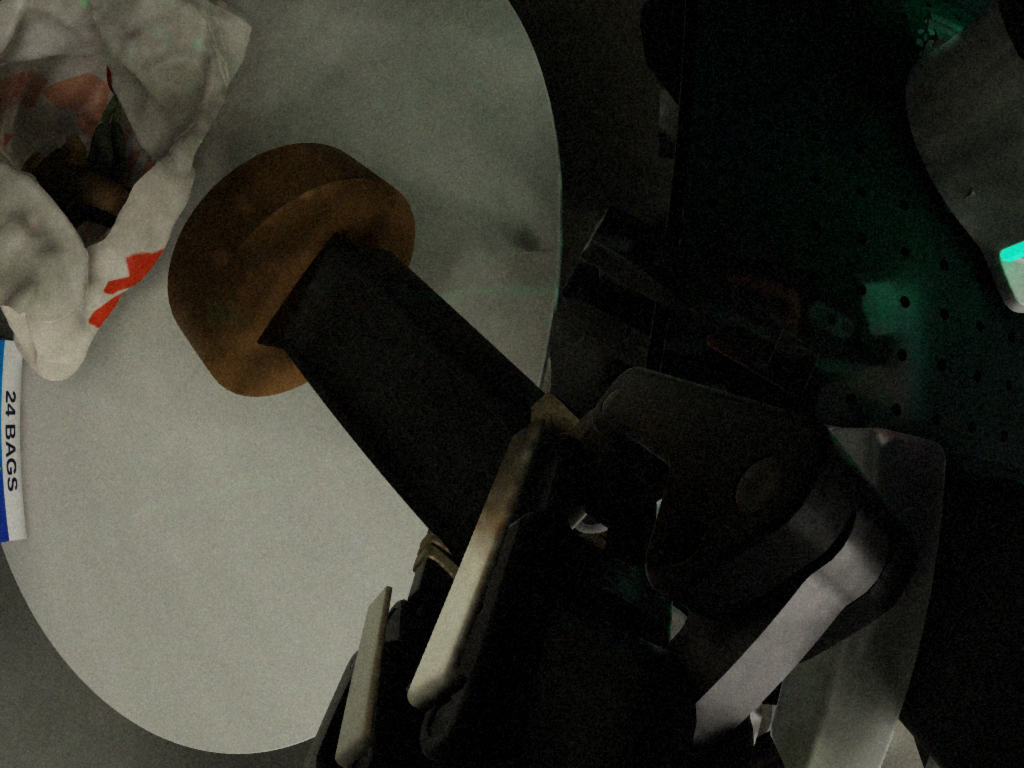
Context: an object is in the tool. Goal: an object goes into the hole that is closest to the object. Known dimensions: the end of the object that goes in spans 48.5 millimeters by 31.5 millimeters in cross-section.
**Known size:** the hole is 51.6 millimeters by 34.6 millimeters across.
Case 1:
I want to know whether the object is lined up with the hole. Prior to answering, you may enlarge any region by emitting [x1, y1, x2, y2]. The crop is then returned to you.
[40, 120, 520, 600]
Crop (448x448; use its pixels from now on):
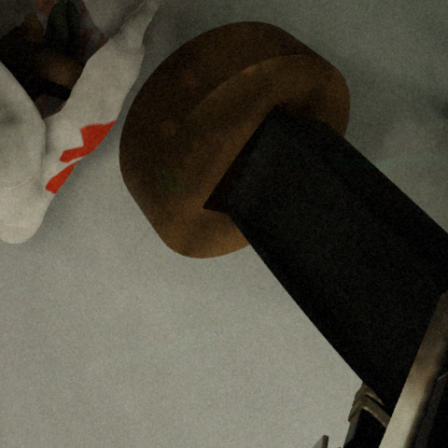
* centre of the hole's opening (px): [260, 166]
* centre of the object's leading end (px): [271, 160]
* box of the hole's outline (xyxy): [201, 103, 316, 218]
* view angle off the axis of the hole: 55°
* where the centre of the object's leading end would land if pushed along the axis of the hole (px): [268, 158]
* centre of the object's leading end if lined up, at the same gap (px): [263, 169]
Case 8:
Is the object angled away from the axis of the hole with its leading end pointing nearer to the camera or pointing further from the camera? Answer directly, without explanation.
further
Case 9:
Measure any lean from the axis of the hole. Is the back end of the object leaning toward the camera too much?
Yes
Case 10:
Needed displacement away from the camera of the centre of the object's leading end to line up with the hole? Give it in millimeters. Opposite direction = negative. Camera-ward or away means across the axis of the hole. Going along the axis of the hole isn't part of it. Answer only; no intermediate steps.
-0.1
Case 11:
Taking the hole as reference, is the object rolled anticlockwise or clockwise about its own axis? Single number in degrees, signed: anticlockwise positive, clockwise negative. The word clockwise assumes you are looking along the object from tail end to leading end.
+15
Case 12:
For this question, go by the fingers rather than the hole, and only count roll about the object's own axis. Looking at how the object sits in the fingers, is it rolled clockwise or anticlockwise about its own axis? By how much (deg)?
anticlockwise, 4°
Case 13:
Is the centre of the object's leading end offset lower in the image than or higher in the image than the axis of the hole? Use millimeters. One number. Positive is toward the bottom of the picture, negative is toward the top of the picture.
-4.8
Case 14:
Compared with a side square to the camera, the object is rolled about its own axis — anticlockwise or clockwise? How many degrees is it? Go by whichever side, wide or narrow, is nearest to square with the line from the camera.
anticlockwise, 29°
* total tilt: 6°
